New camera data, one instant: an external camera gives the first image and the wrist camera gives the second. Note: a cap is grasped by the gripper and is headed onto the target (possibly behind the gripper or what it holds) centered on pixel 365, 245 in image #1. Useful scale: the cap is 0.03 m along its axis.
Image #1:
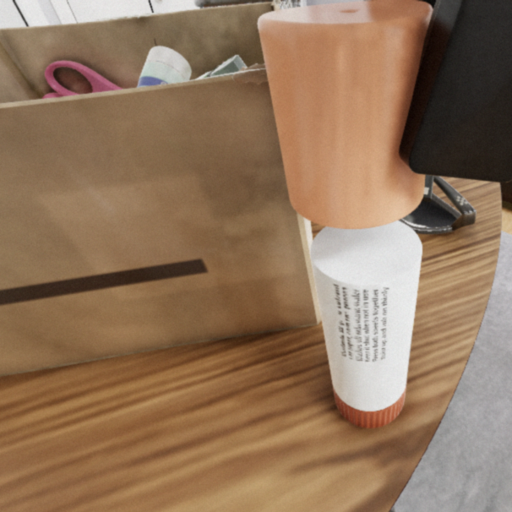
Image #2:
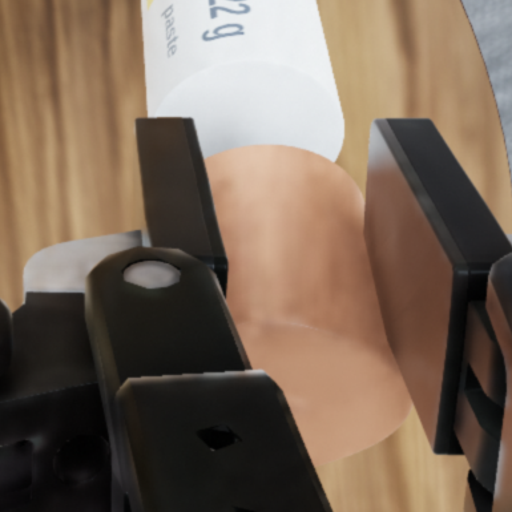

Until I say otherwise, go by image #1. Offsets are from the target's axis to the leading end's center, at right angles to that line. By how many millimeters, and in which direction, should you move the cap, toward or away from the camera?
0.9 mm away from the camera
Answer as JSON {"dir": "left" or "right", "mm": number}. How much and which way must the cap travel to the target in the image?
{"dir": "right", "mm": 1.7}
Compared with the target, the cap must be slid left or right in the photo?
Right
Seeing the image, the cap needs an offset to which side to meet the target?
The right
